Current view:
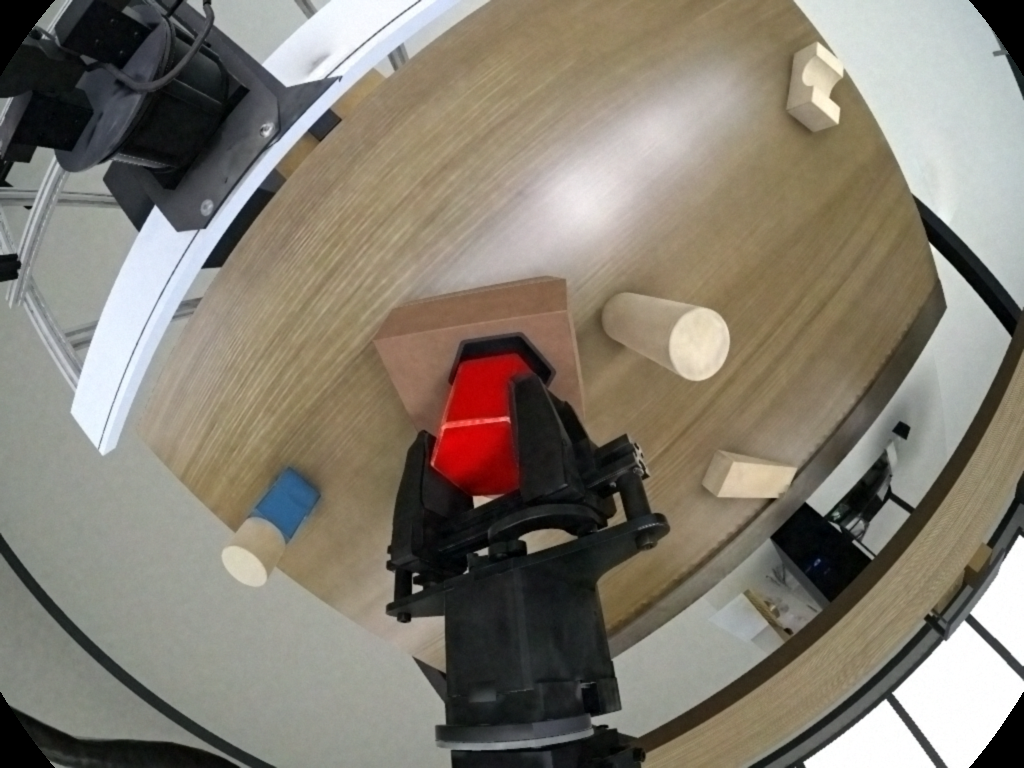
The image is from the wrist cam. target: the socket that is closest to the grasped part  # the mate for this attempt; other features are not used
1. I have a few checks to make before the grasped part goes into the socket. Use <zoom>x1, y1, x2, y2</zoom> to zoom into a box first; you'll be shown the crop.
<zoom>400, 260, 650, 510</zoom>
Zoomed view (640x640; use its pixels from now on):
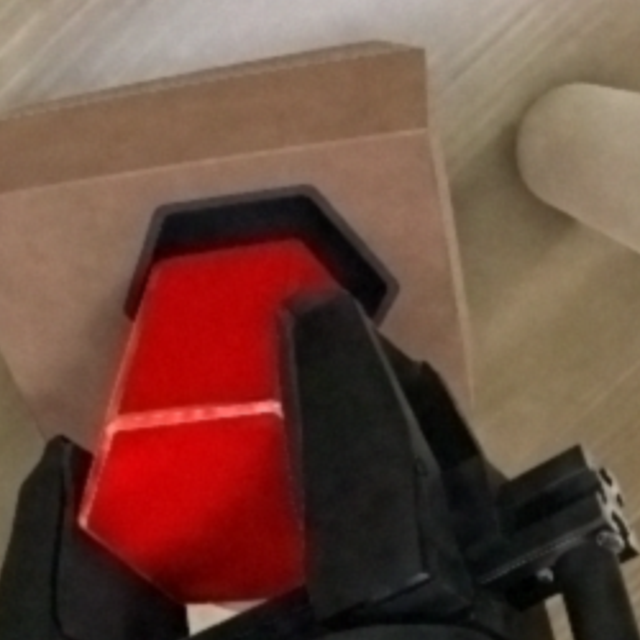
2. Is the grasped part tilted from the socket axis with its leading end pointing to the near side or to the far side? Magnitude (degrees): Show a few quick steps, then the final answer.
If it were straight, the grasped part would be seen about 42° from end-on
It's seen about 37° from end-on
Its tail end leans 42 - 37 = 5° to the near side, so its leading end points to the far side
Final answer: far side, 5°
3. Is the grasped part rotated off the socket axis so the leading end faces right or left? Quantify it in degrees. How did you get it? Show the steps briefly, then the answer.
Leading end at (249, 342)
30 mm back along its center line: (229, 467)
If it were straight, that would be at (224, 479)
The difference has a component of 3.5 px right
At about 7.01 px/mm, that's 3.5 / 7.01 = 0.5 mm
Its tail end leans asin(0.5 / 30) = 1° that way, so its leading end points left
Final answer: left, 1°
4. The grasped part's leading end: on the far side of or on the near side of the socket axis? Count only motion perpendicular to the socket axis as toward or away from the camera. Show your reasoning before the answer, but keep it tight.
Leading end at (249, 342), socket at (258, 299)
Gap along the axis ≈ 8.6 mm
Pushed straight in, it lands at (255, 309)
Its miss has a component of 10.4 px to the far side
Scale that way ≈ 4.54 px/mm
Offset = 10.4 / 4.54 = 2.3 mm
Final answer: far side
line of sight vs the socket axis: 39°
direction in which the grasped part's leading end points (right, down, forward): [0.07, -0.57, 0.82]
